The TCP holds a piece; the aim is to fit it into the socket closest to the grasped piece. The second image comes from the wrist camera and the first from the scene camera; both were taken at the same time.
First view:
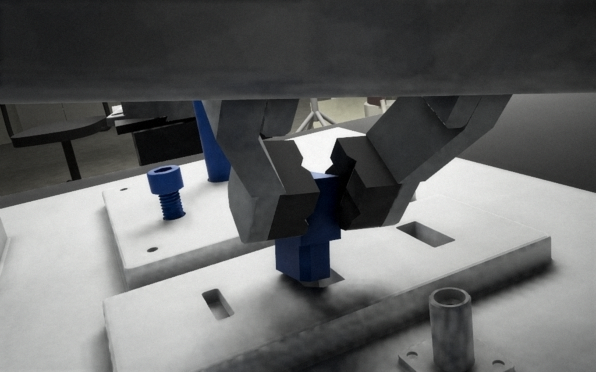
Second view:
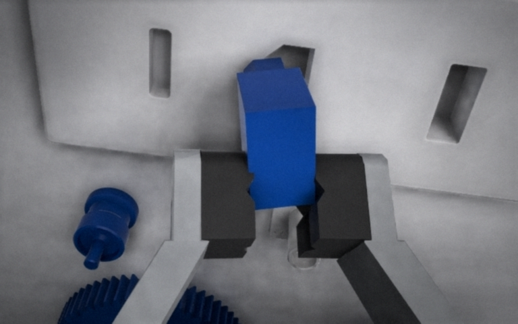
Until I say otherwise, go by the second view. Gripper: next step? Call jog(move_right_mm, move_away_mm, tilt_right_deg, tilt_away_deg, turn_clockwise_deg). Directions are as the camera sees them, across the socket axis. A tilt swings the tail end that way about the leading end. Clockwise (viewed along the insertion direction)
jog(4.3, -1.6, -10, 5, 0)
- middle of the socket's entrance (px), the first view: [312, 271]
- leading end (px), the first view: [300, 272]
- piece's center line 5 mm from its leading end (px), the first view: [299, 254]
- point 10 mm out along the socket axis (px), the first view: [307, 238]
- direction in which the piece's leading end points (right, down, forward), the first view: [0.03, 0.99, 0.14]
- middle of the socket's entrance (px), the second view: [284, 84]
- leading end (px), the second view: [263, 94]
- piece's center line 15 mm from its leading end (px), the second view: [273, 129]
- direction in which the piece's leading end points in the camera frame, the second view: [-0.12, -0.54, 0.83]
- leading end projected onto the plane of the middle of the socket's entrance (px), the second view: [264, 89]
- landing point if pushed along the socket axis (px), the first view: [301, 279]
